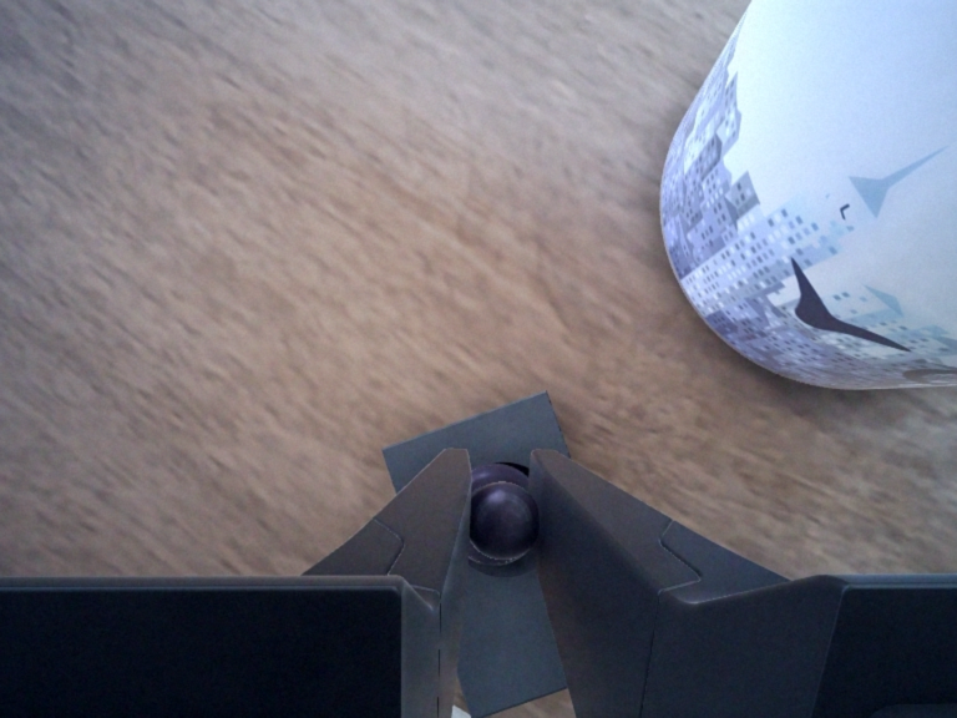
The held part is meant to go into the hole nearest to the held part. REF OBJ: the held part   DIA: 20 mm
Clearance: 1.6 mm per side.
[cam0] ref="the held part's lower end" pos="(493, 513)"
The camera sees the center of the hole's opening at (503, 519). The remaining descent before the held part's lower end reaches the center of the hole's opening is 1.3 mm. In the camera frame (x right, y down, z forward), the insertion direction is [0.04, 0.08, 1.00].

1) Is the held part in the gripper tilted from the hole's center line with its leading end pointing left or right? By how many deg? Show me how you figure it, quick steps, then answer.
Leading end at (493, 513)
30 mm back along its center line: (504, 522)
If it were straight, that would be at (490, 545)
The difference has a component of 14.5 px right
At about 6.46 px/mm, that's 14.5 / 6.46 = 2.2 mm
Its rear end leans asin(2.2 / 30) = 4° that way, so its leading end points left
Answer: Left, 4°

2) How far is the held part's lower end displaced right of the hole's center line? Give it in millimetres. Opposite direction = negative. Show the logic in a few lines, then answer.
Leading end at (493, 513), hole at (503, 519)
Gap along the axis ≈ 1.3 mm
Pushed straight in, it lands at (493, 512)
Its miss has a component of 9.8 px left
Scale that way ≈ 4.89 px/mm
Offset = 9.8 / 4.89 = 2.0 mm
Answer: -2.0

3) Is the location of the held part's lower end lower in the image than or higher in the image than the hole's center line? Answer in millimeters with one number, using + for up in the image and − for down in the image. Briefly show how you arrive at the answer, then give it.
Leading end at (493, 513), hole at (503, 519)
Gap along the axis ≈ 1.3 mm
Pushed straight in, it lands at (493, 512)
Its miss has a component of 6.9 px up in the image
Scale that way ≈ 4.98 px/mm
Offset = 6.9 / 4.98 = 1.4 mm
Answer: 1.4

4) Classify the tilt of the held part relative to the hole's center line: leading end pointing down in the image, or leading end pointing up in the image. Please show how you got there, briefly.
Leading end at (493, 513)
30 mm back along its center line: (504, 522)
If it were straight, that would be at (490, 545)
The difference has a component of 23.0 px up in the image
At about 6.59 px/mm, that's 23.0 / 6.59 = 3.5 mm
Its rear end leans asin(3.5 / 30) = 7° that way, so its leading end points down in the image
Answer: Down

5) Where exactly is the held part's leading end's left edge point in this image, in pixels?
(444, 513)

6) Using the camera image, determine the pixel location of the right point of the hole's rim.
(560, 519)

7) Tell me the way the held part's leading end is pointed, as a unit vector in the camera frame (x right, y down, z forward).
[-0.03, 0.20, 0.98]

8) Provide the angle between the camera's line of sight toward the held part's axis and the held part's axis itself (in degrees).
4°

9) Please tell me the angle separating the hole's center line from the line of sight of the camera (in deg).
10°
